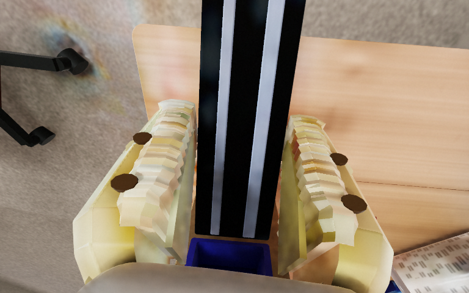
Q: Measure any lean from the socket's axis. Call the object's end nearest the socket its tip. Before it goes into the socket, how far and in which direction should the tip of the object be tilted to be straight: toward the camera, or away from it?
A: 17° away from the camera
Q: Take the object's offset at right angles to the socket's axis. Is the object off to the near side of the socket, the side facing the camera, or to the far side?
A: far
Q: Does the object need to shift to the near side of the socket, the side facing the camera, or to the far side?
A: near
